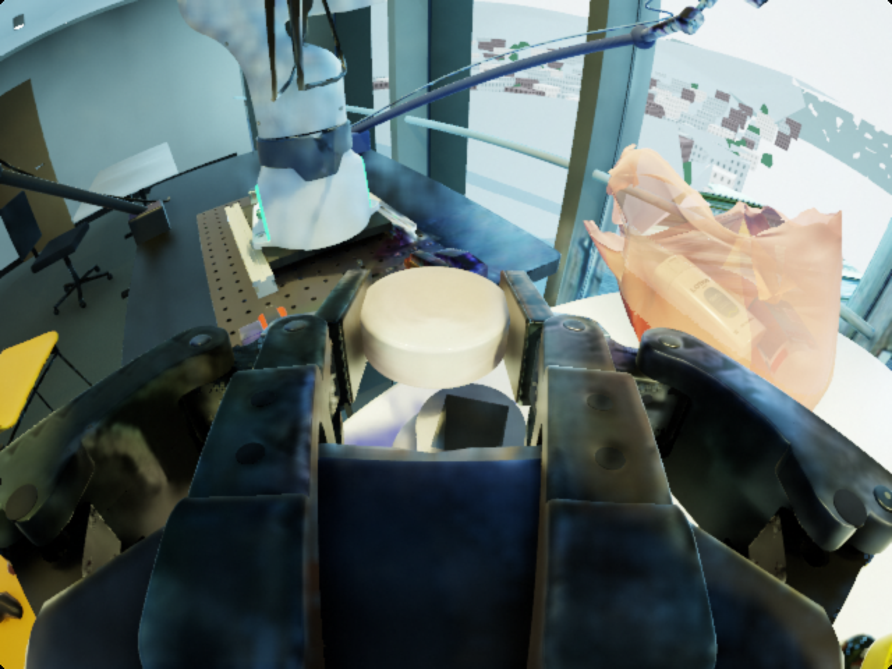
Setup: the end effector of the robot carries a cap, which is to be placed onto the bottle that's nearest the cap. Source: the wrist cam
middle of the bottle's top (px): [471, 425]
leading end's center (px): [434, 338]
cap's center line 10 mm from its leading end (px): [434, 307]
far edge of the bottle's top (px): [473, 383]
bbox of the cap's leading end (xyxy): [362, 299, 506, 390]
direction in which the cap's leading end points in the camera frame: [-0.03, 0.79, 0.61]
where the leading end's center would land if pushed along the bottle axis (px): [433, 398]
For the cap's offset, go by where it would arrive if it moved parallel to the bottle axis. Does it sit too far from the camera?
Yes.
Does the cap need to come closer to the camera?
Yes.
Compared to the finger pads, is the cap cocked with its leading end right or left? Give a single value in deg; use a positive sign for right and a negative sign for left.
-1
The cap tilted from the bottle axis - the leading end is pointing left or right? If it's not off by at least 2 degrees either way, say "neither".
neither
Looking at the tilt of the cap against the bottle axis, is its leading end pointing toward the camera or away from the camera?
toward
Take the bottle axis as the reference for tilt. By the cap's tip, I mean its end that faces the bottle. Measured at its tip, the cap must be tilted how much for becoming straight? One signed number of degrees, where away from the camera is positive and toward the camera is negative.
+5°
